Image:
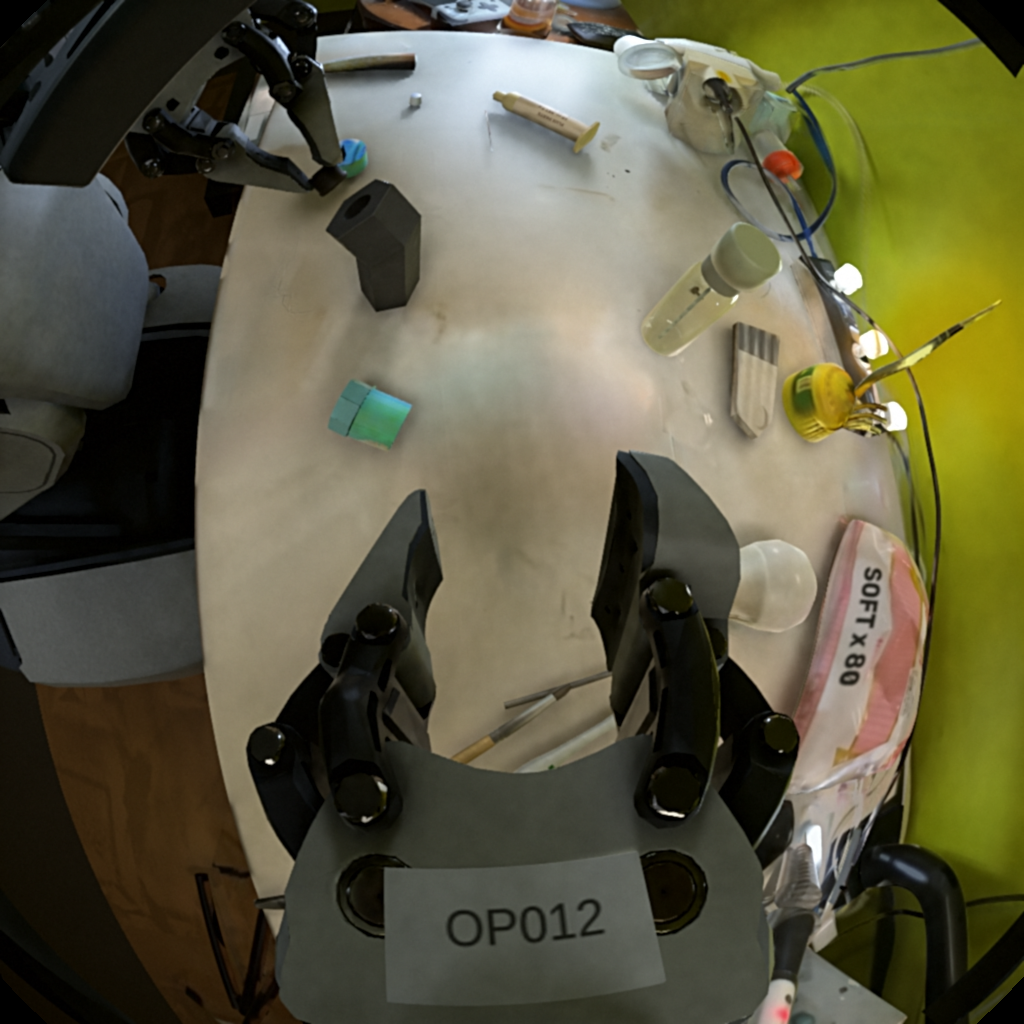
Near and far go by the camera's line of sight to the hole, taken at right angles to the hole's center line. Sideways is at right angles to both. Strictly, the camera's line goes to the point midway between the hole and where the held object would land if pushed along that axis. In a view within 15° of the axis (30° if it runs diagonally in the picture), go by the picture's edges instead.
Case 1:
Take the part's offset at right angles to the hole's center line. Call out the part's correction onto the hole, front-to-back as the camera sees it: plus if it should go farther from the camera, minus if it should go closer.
+3.4 mm
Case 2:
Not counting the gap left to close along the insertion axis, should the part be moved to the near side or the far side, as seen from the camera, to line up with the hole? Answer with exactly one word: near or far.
far
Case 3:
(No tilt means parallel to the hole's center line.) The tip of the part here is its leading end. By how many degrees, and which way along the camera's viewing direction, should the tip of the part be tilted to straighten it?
12° away from the camera
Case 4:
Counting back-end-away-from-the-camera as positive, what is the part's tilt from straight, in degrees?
12 degrees
